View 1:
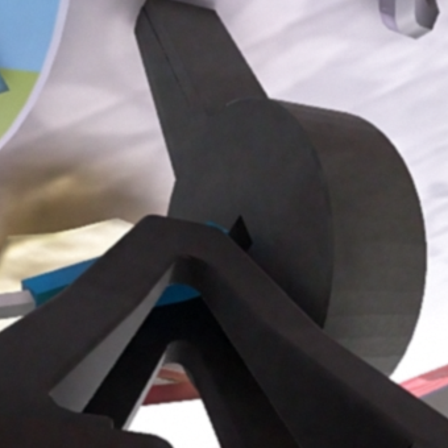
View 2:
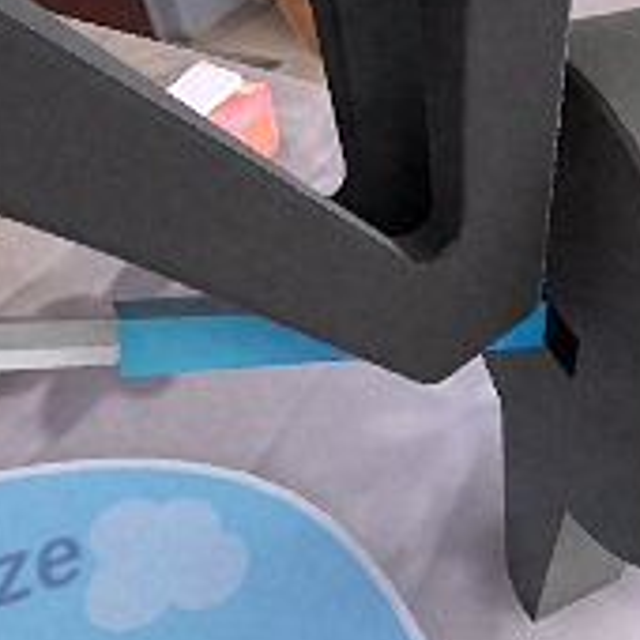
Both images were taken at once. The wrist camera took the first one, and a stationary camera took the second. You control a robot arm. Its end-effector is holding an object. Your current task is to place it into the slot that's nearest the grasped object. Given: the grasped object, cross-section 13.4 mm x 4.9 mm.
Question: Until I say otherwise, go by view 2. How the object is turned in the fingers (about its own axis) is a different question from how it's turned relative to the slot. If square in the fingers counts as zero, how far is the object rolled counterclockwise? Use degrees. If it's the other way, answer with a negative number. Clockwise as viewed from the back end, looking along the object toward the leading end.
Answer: 12
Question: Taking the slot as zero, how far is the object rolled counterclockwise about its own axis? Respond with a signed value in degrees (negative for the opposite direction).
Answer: 27
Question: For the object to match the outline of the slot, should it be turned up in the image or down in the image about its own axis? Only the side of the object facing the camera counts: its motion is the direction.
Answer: Down
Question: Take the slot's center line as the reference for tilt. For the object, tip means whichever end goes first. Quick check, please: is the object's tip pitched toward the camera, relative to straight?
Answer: No
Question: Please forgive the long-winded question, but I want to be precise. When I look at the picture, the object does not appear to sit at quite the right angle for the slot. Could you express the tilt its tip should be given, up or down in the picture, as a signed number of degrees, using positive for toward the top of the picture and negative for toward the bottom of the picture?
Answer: +13°
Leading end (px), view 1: [219, 257]
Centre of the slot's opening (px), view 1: [228, 254]
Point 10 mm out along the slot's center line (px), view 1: [183, 252]
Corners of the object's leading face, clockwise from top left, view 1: [216, 220], [233, 230], [221, 293], [205, 282]
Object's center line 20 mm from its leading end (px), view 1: [134, 277]
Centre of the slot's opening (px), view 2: [542, 315]
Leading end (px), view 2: [513, 308]
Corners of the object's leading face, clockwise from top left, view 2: [487, 275], [547, 302], [543, 345], [484, 313]
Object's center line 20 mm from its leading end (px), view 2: [341, 320]
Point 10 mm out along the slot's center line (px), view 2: [463, 342]
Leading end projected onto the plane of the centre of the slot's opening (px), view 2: [538, 300]
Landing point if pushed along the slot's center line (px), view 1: [233, 257]
